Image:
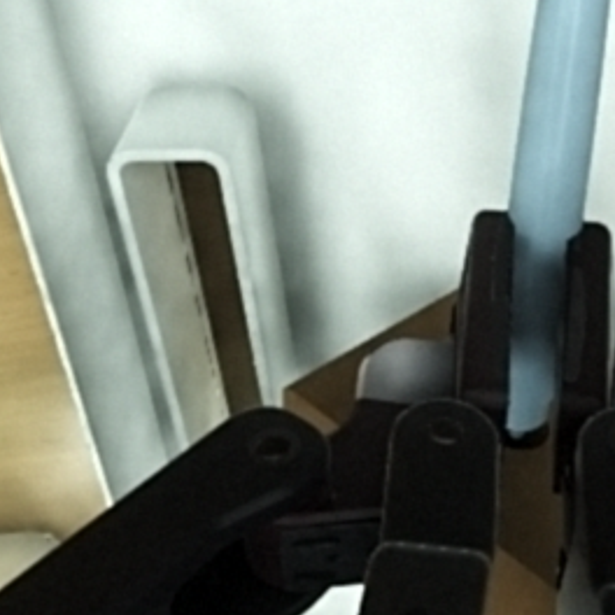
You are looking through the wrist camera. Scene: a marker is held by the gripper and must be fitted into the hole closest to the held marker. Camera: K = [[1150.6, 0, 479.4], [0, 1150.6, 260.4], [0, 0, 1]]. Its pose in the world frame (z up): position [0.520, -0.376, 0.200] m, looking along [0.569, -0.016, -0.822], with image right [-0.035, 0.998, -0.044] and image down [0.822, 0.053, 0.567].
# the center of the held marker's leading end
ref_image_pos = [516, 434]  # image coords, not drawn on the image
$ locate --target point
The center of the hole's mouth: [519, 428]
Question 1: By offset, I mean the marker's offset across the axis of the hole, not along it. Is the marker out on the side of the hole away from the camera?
No
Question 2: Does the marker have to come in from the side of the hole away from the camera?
No
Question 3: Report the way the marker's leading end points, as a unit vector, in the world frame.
[0.99, -0.04, -0.10]
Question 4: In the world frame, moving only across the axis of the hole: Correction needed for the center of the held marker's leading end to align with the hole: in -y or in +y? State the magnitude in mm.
0.5 mm +y
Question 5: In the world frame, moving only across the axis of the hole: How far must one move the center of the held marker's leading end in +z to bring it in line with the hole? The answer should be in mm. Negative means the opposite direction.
-2.1
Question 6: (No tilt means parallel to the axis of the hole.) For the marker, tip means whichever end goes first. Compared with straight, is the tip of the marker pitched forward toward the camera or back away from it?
The tip is pitched back away from the camera.
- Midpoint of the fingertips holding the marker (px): [537, 267]
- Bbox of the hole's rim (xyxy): [487, 406, 550, 450]
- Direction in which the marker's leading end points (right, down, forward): [-0.07, 0.76, 0.65]
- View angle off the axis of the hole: 47°
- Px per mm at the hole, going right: 5.8
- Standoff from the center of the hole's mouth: 0.3 mm
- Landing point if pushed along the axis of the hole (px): [516, 436]
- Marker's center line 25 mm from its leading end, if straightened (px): [533, 320]
